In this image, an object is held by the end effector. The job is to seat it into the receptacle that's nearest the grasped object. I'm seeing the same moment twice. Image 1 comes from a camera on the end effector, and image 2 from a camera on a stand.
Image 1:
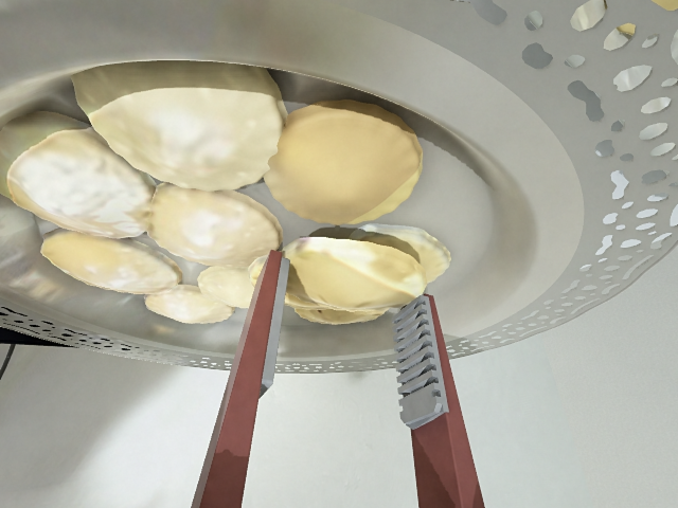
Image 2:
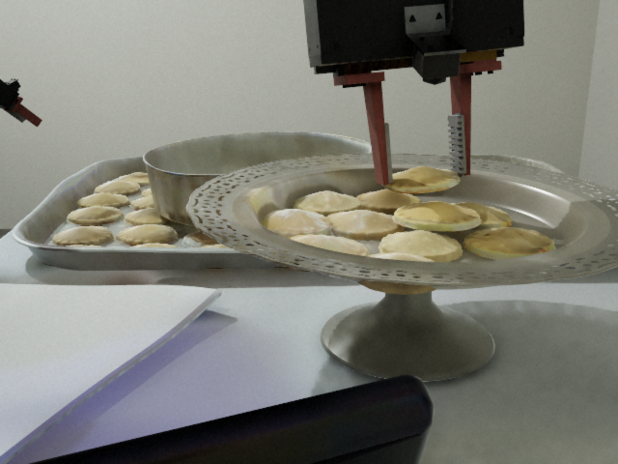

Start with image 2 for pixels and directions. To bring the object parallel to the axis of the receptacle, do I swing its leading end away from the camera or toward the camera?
toward

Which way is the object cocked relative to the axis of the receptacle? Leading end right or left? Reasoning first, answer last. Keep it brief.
Leading end at (422, 182)
10 mm back along its center line: (421, 168)
If it were straight, that would be at (422, 168)
The difference has a component of 0.9 px left
At about 1.43 px/mm, that's 0.9 / 1.43 = 0.6 mm
Its tail end leans asin(0.6 / 10) = 3° that way, so its leading end points right
=> right

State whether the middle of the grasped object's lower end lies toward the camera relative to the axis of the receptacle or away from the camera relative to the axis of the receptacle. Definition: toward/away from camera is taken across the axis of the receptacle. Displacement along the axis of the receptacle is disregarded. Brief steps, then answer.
Image 2: leading end at (422, 182), receptacle at (415, 205)
Image 1: leading end at (352, 276), receptacle at (272, 298)
Let g be the gap along the axis, d the offset away from image 2's camera, and s the offset to the right in image 2
s ≈ 3.9 mm
In image 2 it looks 16.4 mm out along the axis: 0.96 g + 0.27 d = 16.4
In image 1 it looks -10.3 mm out along the axis: 0.92 g - 0.33 d + 0.21 s = -10.3
Solving: g = 4.3 mm, d = 45.6 mm
=> away

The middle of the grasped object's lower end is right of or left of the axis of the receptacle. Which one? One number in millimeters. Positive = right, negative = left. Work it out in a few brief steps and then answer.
Leading end at (422, 182), receptacle at (415, 205)
Gap along the axis ≈ 4.3 mm
Pushed straight in, it lands at (421, 188)
Its miss has a component of 5.8 px right
Scale that way ≈ 1.48 px/mm
Offset = 5.8 / 1.48 = 3.9 mm
=> 3.9
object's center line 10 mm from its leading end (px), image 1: (350, 301)
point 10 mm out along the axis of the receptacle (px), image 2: (416, 190)
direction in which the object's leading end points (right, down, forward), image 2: [0.07, 0.94, 0.33]
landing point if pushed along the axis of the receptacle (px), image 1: (352, 266)

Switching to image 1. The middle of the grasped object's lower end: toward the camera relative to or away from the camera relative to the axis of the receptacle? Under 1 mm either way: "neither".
toward

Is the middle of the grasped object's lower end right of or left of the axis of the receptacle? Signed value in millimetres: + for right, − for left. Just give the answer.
31.6
